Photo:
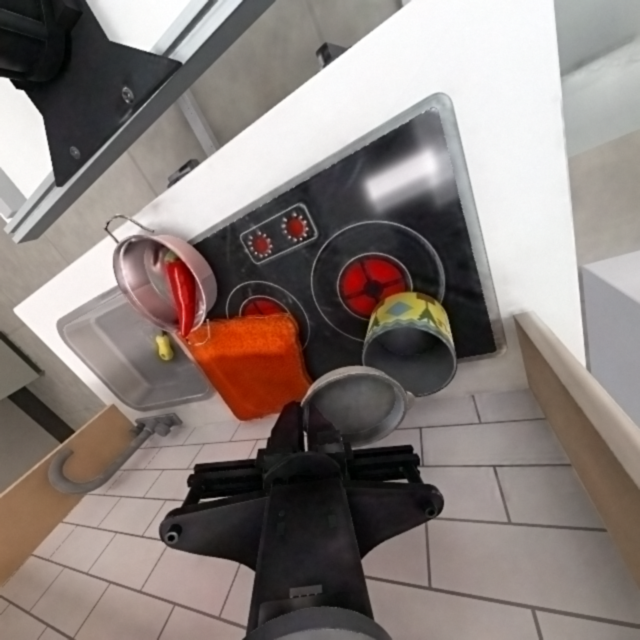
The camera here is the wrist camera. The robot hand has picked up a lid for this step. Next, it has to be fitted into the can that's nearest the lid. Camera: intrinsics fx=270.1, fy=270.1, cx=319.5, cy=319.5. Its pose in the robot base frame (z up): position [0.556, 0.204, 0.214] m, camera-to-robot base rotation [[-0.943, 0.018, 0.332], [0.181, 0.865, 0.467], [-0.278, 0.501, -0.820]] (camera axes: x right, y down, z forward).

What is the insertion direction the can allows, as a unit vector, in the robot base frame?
[0.00, 0.00, -1.00]
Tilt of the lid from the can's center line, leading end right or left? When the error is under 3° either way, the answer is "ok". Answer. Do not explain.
left
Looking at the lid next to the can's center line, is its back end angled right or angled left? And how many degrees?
21° right
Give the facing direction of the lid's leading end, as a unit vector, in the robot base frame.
[0.35, -0.05, -0.94]
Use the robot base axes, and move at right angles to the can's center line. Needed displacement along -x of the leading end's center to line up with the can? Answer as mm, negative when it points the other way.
32
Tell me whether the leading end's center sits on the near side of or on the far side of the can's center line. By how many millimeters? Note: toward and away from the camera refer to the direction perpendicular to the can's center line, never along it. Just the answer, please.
7 mm to the far side
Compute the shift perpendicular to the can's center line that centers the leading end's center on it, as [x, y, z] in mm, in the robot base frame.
[-32.4, -1.1, 0.0]
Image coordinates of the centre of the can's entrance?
[406, 363]
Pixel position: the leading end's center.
[351, 401]
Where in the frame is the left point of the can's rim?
[364, 356]
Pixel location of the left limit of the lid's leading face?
[304, 404]
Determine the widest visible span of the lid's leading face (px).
94
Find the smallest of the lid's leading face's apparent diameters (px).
65
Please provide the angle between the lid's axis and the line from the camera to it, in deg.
49
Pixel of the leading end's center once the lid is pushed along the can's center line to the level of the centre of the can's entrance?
[360, 363]
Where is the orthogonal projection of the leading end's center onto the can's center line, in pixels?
[405, 404]
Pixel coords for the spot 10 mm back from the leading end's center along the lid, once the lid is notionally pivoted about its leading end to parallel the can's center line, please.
[347, 414]
